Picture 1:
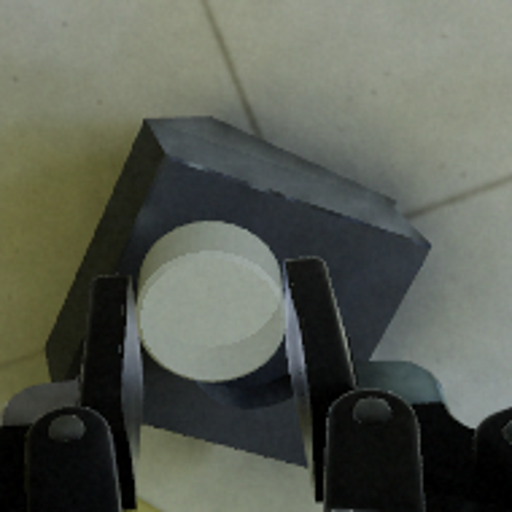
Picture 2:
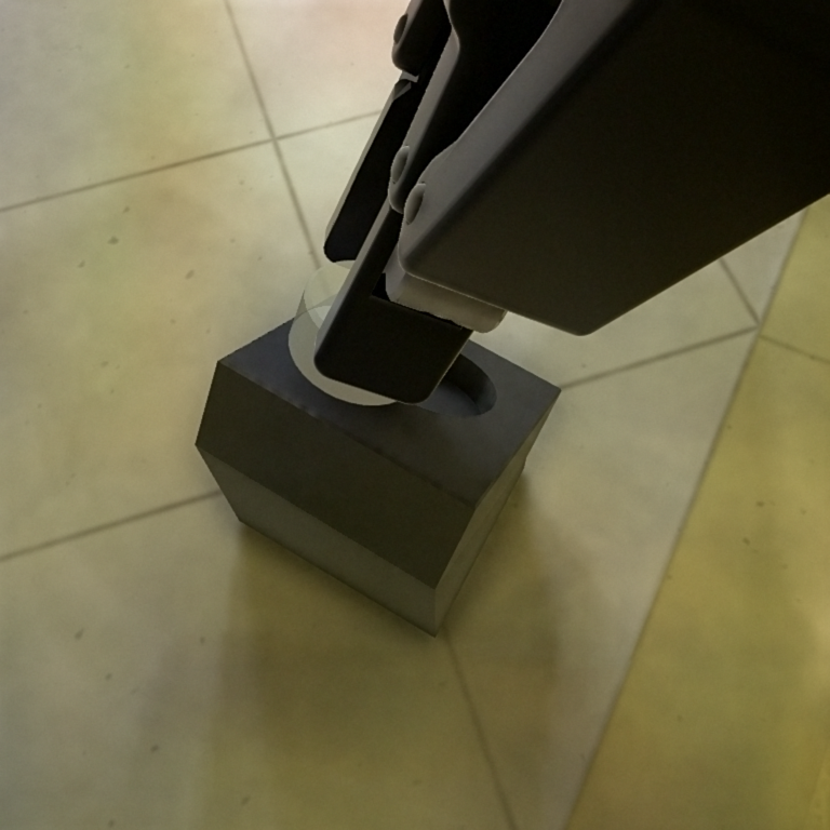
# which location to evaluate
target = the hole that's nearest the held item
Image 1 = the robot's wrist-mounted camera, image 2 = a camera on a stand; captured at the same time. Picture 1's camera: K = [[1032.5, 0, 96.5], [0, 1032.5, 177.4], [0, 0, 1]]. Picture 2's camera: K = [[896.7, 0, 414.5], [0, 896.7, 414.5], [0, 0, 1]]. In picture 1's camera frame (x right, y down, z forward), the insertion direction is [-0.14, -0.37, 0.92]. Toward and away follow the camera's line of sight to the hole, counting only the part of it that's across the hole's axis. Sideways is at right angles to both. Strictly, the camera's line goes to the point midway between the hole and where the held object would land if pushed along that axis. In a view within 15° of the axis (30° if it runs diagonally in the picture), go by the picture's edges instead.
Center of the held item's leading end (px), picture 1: [209, 285]
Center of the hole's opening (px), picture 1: [260, 346]
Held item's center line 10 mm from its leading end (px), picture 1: [210, 312]
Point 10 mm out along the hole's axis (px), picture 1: [275, 373]
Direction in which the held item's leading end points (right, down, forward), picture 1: [0.09, -0.39, 0.92]
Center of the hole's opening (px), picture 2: [432, 373]
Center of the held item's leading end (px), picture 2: [355, 353]
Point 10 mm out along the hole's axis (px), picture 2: [448, 335]
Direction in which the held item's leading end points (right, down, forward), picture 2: [-0.33, 0.64, 0.69]
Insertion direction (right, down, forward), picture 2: [-0.34, 0.79, 0.52]
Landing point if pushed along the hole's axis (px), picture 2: [346, 378]
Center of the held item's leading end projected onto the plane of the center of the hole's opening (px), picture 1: [202, 271]
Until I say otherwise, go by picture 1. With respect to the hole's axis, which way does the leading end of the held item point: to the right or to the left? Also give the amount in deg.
Right, 12°
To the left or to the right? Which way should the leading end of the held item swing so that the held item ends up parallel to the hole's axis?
Left
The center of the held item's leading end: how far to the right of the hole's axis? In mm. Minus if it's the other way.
-3.1
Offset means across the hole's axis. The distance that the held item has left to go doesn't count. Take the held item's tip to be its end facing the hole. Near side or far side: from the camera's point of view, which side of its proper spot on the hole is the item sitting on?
Near side
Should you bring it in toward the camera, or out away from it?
Out away from it
